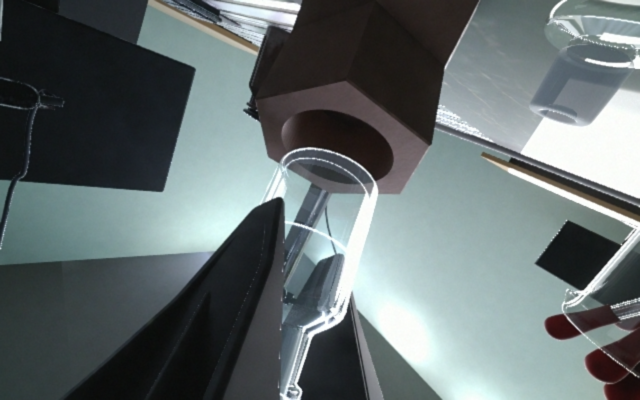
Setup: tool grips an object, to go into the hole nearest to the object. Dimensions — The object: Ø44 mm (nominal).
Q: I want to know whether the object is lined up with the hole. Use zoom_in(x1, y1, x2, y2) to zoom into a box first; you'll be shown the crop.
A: zoom_in(130, 40, 490, 400)
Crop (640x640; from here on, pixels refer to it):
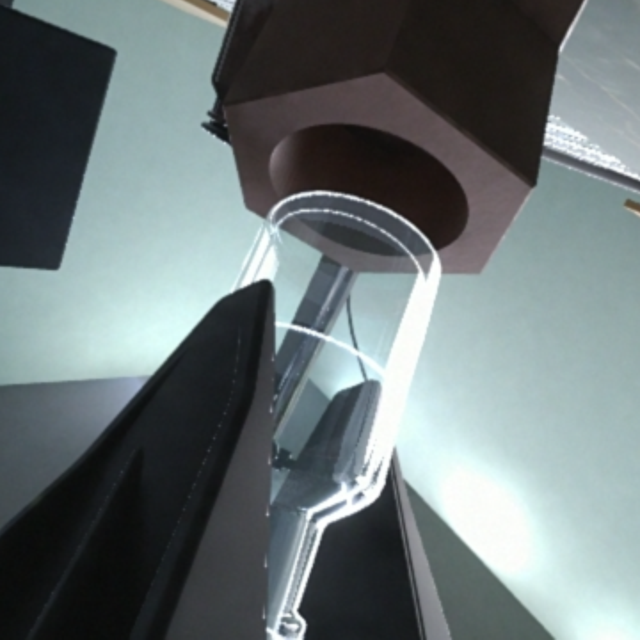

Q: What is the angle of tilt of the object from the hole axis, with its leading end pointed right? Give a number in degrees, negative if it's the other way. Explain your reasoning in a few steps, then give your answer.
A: Leading end at (354, 245)
50 mm back along its center line: (280, 445)
If it were straight, that would be at (285, 447)
The difference has a component of 5.1 px left
At about 4.91 px/mm, that's 5.1 / 4.91 = 1.0 mm
Its back end leans asin(1.0 / 50) = 1° that way, so its leading end points right
=> 1

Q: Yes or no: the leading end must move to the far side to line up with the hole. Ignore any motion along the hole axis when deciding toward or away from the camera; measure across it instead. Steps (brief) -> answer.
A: Leading end at (354, 245), hole at (365, 200)
Gap along the axis ≈ 3.2 mm
Pushed straight in, it lands at (357, 234)
Its miss has a component of 34.9 px to the far side
Scale that way ≈ 2.34 px/mm
Offset = 34.9 / 2.34 = 14.9 mm
=> no
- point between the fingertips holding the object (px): (310, 348)
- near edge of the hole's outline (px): (388, 132)
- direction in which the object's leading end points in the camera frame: [0.31, -0.85, 0.42]
